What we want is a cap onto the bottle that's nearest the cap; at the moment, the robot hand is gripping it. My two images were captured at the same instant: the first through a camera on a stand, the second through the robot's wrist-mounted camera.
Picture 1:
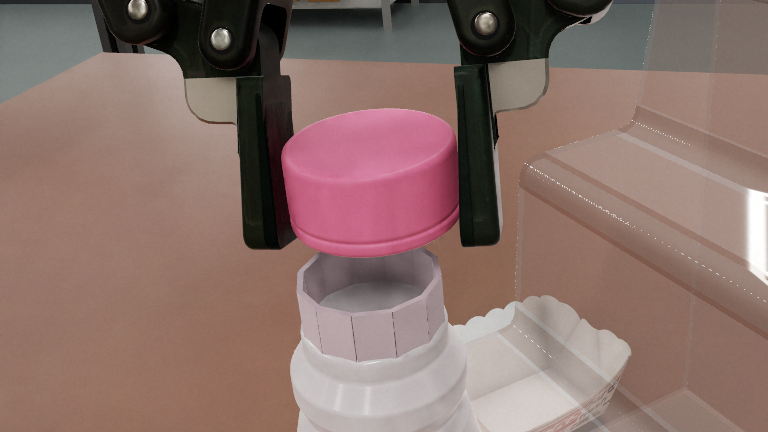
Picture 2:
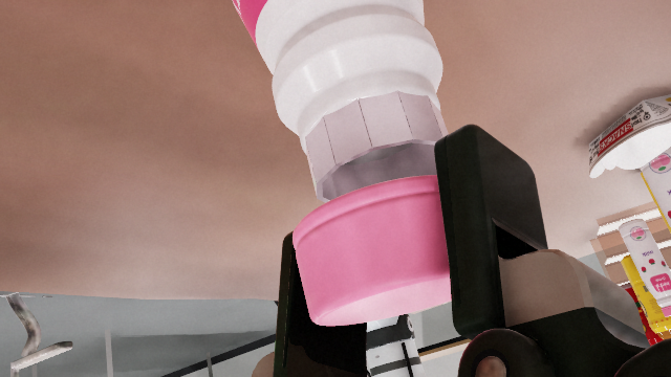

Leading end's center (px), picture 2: (382, 214)
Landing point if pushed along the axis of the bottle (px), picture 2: (368, 168)
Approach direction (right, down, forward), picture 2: [-0.23, -0.89, 0.39]
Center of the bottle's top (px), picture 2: (385, 177)
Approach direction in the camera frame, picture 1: [0.09, 0.88, 0.47]
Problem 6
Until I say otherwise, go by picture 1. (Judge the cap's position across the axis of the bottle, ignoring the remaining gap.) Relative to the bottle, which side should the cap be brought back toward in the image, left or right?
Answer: Left
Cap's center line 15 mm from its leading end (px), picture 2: (401, 282)
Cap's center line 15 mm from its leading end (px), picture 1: (369, 156)
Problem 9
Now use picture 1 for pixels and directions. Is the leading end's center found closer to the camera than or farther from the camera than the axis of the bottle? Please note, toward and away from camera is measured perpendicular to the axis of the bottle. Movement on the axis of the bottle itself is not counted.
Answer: Farther
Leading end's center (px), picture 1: (377, 215)
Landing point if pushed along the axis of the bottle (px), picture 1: (381, 256)
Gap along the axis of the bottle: 11.2 mm
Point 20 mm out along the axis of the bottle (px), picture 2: (409, 257)
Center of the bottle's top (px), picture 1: (368, 273)
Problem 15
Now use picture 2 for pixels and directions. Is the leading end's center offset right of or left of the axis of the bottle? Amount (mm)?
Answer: Left, 3.0 mm
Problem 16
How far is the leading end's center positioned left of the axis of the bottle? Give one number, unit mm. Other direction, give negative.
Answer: 3.0
